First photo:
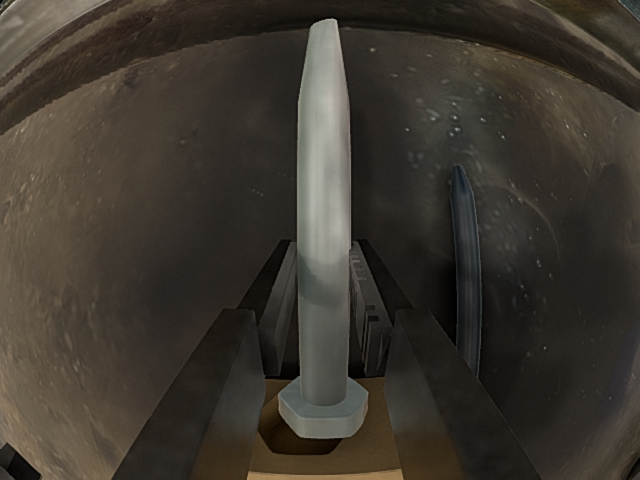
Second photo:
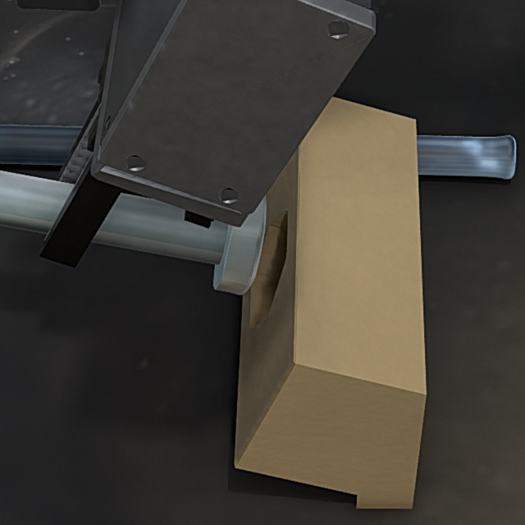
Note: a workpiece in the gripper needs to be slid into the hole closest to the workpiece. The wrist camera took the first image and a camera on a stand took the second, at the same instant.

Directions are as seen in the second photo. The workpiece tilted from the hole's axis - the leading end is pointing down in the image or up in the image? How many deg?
up, 4 deg

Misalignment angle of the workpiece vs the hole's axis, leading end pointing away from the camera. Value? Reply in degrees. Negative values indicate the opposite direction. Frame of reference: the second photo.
-5

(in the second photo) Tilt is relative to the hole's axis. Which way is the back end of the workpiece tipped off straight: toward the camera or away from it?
The back end is tipped away from the camera.

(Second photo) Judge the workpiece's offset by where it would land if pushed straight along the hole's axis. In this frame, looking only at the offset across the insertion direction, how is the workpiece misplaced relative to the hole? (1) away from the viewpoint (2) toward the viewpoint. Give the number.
1

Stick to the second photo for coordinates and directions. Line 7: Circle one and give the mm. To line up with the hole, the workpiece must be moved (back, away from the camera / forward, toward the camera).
Forward, toward the camera, 6 mm
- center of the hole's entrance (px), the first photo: (301, 420)
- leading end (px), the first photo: (323, 415)
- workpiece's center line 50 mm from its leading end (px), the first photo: (324, 301)
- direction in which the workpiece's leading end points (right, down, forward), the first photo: [0.00, 1.00, 0.07]
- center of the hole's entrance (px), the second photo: (268, 270)
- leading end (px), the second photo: (259, 245)
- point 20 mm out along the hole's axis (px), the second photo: (210, 255)
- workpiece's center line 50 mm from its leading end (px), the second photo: (110, 218)
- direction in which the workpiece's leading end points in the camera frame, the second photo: [0.98, 0.18, 0.13]
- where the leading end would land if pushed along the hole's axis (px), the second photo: (269, 248)
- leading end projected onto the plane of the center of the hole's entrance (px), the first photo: (323, 421)

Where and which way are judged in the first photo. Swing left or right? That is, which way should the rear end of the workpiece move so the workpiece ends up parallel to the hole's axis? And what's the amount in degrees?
left, 1 deg
